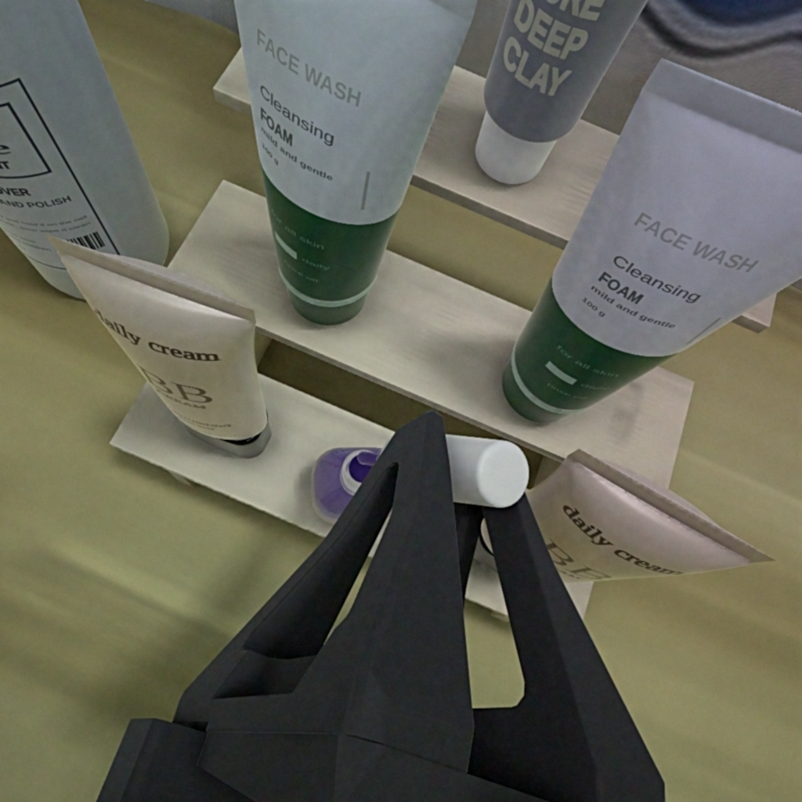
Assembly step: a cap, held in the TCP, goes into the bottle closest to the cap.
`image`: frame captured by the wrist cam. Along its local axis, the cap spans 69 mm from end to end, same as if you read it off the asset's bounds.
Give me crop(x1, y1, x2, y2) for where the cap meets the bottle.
crop(310, 430, 410, 530)
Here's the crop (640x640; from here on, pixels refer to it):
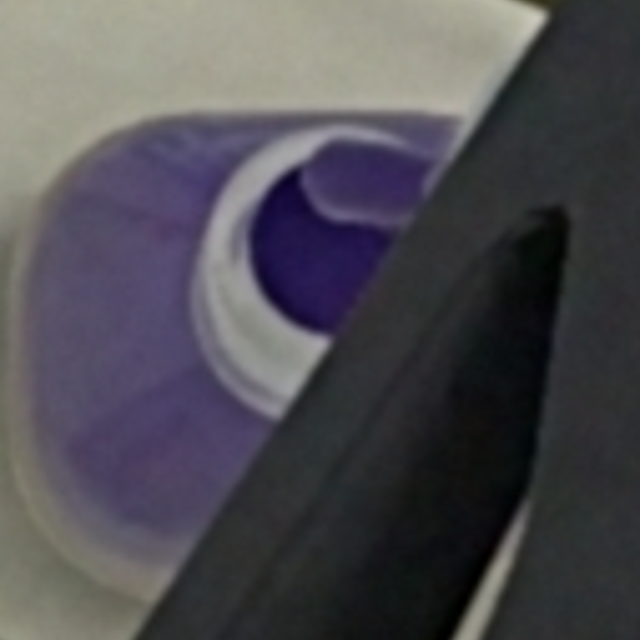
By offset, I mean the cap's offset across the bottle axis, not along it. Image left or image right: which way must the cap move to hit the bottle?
Image right
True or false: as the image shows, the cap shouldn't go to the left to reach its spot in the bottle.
True
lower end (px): (329, 175)
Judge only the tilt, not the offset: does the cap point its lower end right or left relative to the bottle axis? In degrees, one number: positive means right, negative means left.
-23
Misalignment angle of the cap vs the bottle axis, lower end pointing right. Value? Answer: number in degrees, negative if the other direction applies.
-23
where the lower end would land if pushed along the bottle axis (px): (325, 187)
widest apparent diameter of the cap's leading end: 83 px
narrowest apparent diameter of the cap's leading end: 73 px
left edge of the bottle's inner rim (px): (249, 241)
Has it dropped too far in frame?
No
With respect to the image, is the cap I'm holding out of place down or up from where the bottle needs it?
up
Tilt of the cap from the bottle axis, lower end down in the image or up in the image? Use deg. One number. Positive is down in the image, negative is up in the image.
-14
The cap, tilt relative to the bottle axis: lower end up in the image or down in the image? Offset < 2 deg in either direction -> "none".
up
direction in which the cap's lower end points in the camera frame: [-0.50, 0.03, 0.87]
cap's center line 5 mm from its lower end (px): (376, 180)
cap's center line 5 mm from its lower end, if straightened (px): (336, 151)
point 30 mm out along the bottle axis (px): (395, 95)
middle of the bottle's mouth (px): (343, 244)
